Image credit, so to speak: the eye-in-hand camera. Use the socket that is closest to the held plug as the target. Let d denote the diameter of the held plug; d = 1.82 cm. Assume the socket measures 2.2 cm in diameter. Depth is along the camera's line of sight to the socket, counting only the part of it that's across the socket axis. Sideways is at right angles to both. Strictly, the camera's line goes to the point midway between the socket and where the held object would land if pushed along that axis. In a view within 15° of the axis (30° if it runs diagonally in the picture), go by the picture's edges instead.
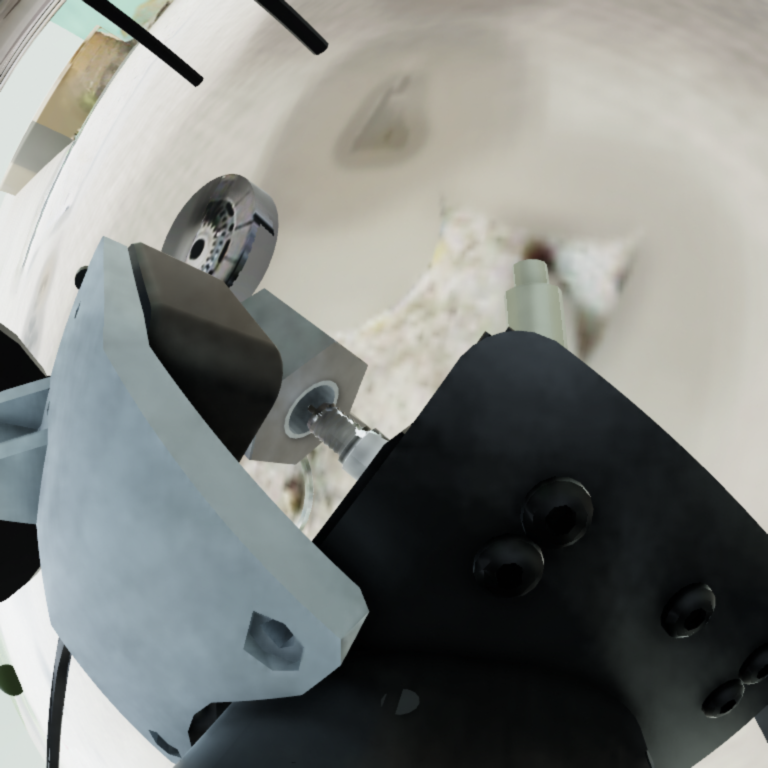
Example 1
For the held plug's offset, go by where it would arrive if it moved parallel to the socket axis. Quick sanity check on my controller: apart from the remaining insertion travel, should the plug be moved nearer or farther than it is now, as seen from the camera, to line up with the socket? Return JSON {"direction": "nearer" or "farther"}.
{"direction": "farther"}
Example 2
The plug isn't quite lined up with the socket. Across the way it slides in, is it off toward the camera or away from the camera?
toward
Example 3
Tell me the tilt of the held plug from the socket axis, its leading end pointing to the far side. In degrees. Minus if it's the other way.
-14
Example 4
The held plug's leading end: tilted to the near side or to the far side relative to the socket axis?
near side
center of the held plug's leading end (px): [308, 406]
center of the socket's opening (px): [312, 410]
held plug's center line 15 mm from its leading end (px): [340, 432]
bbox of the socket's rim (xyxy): [289, 385, 334, 434]
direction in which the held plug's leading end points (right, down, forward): [-0.78, -0.60, 0.18]
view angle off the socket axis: 60°
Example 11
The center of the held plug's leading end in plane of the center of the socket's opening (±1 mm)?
yes
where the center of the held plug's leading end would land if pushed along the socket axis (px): [308, 405]
